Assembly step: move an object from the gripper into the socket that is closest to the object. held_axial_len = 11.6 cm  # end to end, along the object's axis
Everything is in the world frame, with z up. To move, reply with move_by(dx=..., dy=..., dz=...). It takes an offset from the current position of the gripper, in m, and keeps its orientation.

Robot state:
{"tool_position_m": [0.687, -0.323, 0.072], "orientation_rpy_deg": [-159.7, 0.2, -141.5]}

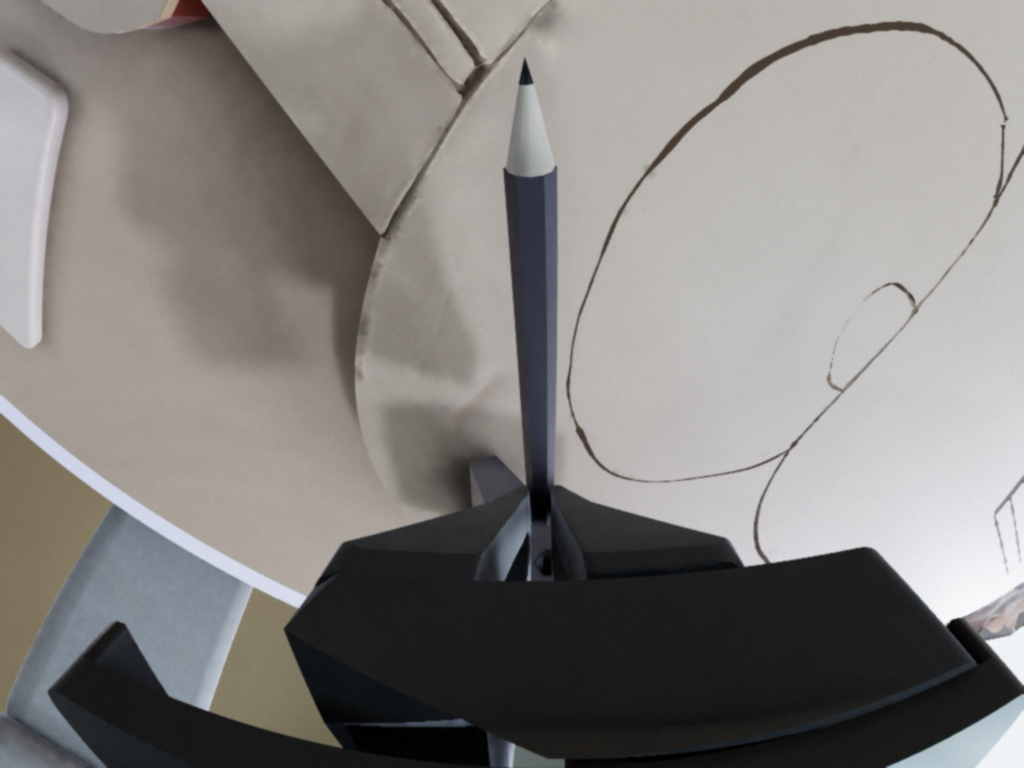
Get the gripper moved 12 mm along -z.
move_by(dx=0.000, dy=0.000, dz=-0.012)
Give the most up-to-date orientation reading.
[-159.7, 0.2, -141.5]
